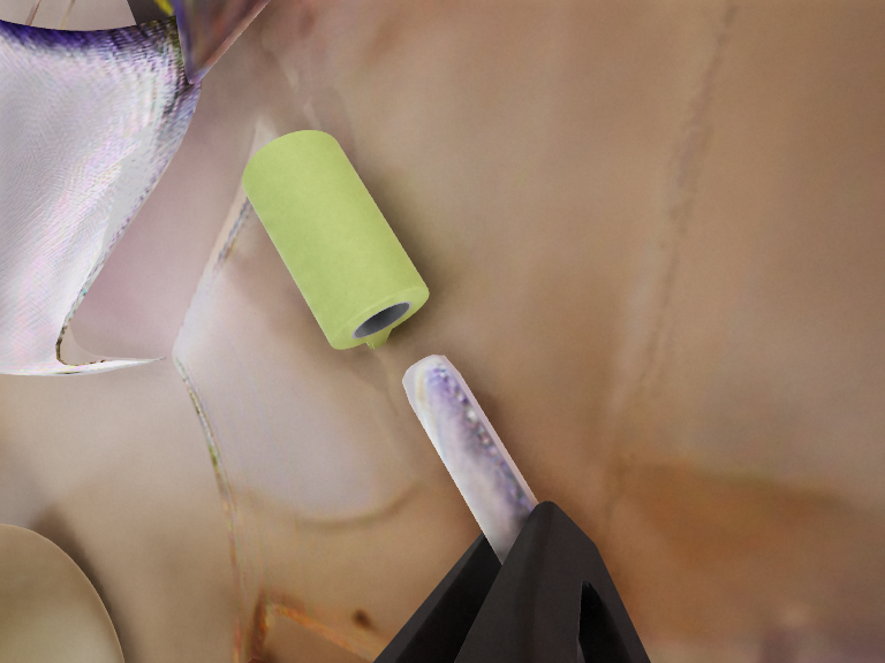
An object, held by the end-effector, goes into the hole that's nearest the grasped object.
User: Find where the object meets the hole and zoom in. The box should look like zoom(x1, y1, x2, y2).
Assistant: zoom(200, 210, 570, 580)
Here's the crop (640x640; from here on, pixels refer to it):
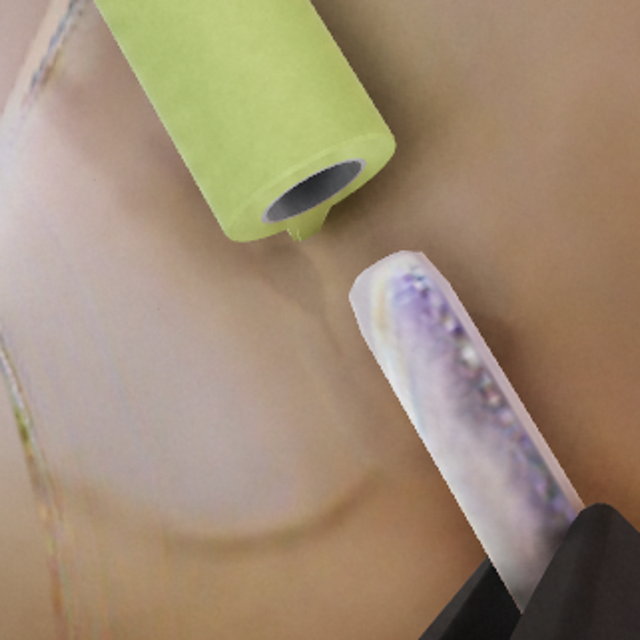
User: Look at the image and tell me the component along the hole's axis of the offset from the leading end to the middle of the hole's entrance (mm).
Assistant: 12.6 mm
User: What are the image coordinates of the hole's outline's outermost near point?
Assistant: (306, 179)
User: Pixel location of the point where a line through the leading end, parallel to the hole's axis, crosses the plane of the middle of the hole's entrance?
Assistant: (327, 176)
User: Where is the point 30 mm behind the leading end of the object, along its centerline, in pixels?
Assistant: (518, 499)
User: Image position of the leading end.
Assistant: (381, 266)
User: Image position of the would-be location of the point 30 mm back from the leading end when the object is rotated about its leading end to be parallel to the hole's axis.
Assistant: (518, 496)
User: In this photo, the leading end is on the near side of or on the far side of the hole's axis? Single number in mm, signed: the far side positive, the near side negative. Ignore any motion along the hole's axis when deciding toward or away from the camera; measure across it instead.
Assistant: -2.9
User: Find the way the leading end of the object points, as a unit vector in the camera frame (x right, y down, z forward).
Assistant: [-0.51, -0.83, 0.24]
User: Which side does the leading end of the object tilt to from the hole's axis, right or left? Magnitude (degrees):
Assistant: 0°
